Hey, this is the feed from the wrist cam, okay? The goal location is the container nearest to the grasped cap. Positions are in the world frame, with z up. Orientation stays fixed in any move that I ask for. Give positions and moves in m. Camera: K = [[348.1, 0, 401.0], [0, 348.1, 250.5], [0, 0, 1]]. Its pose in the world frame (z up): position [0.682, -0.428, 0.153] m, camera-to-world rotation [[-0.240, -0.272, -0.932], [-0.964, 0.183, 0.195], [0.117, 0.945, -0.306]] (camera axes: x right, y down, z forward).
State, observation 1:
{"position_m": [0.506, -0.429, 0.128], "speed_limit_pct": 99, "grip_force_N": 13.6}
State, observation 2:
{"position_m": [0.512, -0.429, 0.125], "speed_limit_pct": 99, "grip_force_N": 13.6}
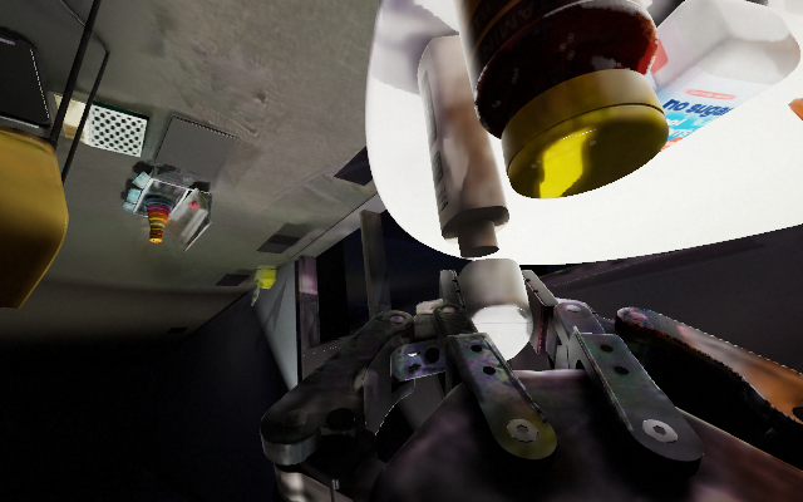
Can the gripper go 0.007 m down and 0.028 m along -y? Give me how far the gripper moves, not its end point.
[0.000, -0.028, -0.007]
